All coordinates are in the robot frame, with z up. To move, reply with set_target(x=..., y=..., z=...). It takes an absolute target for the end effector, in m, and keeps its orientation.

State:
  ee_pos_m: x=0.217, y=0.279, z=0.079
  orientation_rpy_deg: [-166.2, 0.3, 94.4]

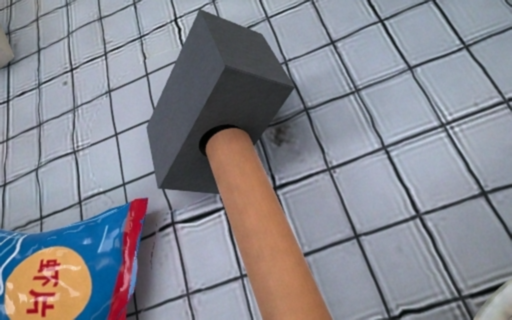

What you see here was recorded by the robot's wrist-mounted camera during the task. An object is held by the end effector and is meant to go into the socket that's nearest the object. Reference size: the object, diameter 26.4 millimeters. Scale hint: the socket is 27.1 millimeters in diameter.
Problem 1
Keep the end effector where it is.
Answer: set_target(x=0.217, y=0.279, z=0.079)
